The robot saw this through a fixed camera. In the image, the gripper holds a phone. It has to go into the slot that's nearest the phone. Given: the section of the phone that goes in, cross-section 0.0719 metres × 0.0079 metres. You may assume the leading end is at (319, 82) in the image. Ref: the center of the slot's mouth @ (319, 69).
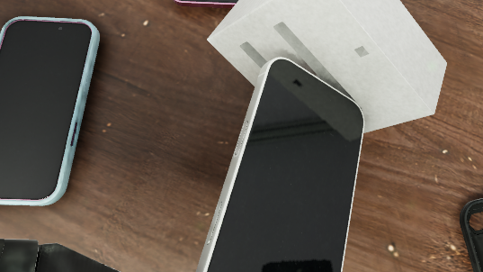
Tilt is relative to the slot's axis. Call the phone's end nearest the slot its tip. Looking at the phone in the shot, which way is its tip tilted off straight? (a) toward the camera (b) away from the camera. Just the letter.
a
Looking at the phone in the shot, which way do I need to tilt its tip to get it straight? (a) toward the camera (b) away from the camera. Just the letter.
b
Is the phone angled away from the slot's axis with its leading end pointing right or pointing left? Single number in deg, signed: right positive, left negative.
-12
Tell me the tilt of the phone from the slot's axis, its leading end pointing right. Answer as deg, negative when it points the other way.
-12
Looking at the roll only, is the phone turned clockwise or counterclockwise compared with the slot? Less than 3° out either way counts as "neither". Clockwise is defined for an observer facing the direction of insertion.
Counterclockwise
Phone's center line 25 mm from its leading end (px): (310, 120)
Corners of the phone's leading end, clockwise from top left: (275, 59), (284, 54), (360, 103), (351, 107)
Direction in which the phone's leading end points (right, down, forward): [0.17, -0.82, 0.55]
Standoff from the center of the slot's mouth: 7.1 mm
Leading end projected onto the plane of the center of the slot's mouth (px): (323, 74)
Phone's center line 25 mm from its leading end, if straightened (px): (303, 114)
